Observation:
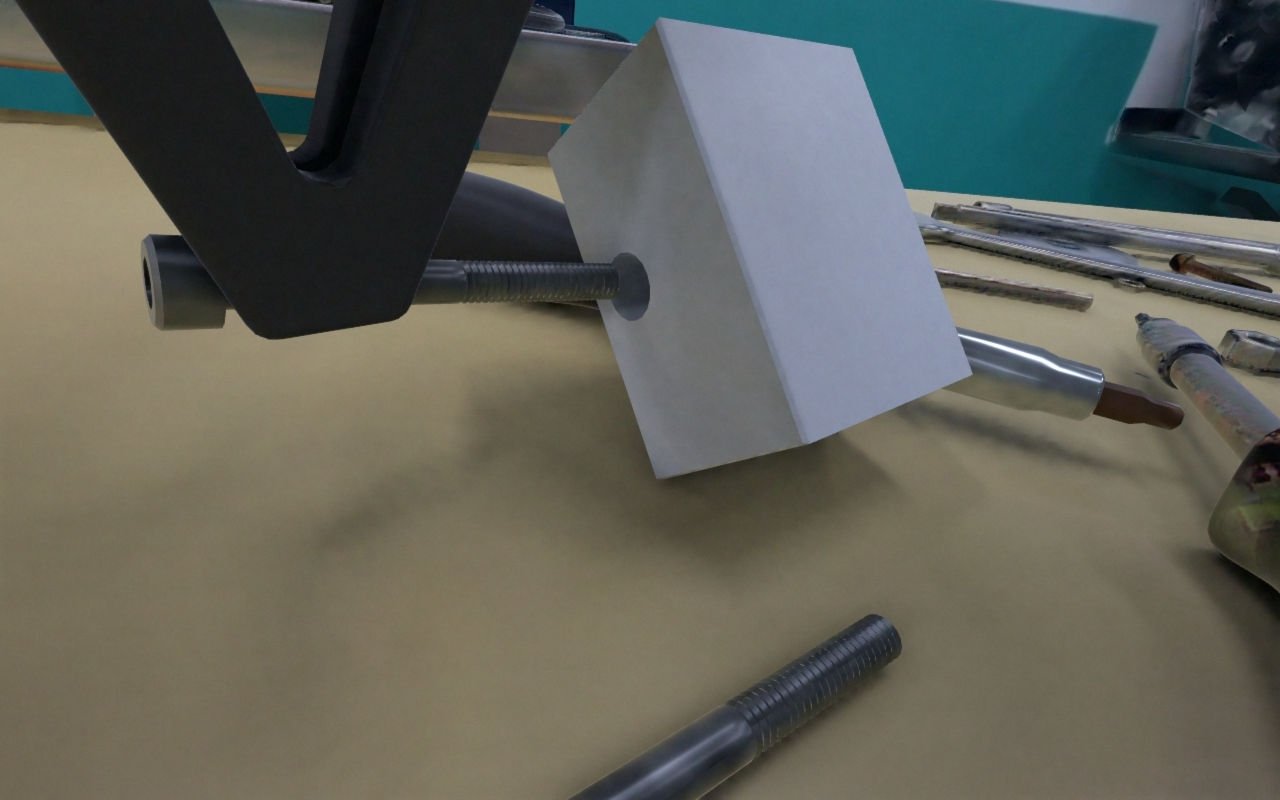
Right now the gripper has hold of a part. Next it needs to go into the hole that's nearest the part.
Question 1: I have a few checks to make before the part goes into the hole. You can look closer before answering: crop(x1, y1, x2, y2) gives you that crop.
crop(380, 130, 720, 470)
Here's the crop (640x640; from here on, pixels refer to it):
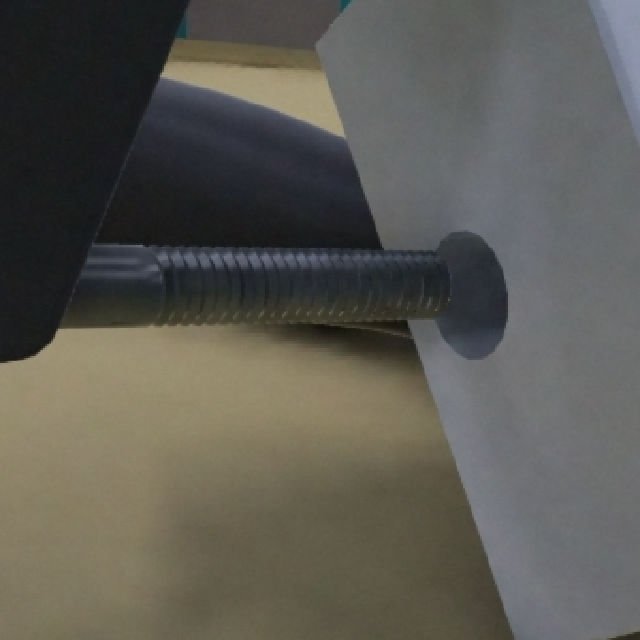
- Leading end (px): [434, 285]
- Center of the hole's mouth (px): [467, 295]
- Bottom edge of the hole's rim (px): [476, 360]
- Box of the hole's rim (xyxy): [429, 230, 508, 359]
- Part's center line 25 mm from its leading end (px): [111, 286]
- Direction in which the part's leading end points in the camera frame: [0.75, -0.12, 0.65]
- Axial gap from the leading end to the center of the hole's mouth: 1.3 mm
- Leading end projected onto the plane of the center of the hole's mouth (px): [448, 283]
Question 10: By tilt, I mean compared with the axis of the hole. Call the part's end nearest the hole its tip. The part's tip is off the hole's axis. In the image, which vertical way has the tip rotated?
Down
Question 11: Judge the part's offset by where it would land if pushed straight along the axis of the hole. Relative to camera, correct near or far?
Near
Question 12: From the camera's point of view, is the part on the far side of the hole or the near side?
The far side
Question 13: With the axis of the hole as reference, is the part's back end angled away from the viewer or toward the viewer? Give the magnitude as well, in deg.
Toward, 3°
